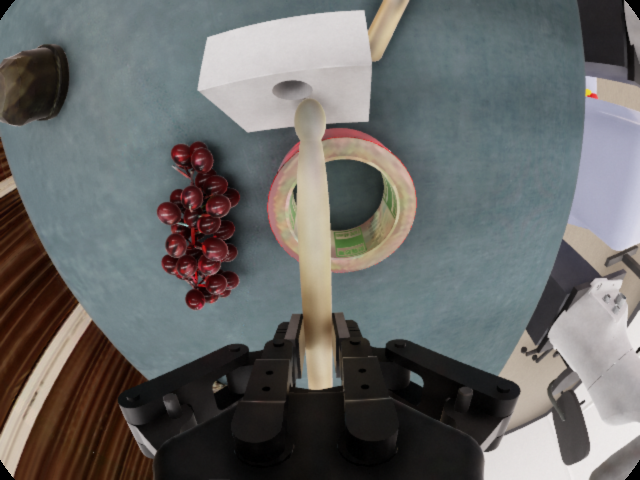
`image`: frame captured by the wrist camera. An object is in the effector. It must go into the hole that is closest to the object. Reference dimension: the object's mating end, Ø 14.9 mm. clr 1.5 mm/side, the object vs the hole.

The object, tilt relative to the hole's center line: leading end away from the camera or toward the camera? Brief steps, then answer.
If it were straight, the object would be seen about 61° from end-on
It's seen about 76° from end-on
Its rear end leans 76 - 61 = 15° away from the camera, so its leading end points toward the camera
So: toward

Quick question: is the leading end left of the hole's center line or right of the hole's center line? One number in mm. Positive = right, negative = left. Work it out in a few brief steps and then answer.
Leading end at (309, 98), hole at (292, 90)
Gap along the axis ≈ 0.4 mm
Pushed straight in, it lands at (309, 97)
Its miss has a component of 17.0 px right
Scale that way ≈ 2.19 px/mm
Offset = 17.0 / 2.19 = 7.8 mm
So: +7.8

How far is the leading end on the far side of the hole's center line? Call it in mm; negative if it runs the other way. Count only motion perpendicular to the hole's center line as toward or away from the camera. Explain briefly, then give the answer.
Leading end at (309, 98), hole at (292, 90)
Gap along the axis ≈ 0.4 mm
Pushed straight in, it lands at (309, 97)
Its miss has a component of 7.2 px away from the camera
Scale that way ≈ 1.04 px/mm
Offset = 7.2 / 1.04 = 6.9 mm
So: +6.9
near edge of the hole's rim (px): (291, 80)
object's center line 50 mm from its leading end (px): (312, 201)
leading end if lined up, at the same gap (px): (292, 91)
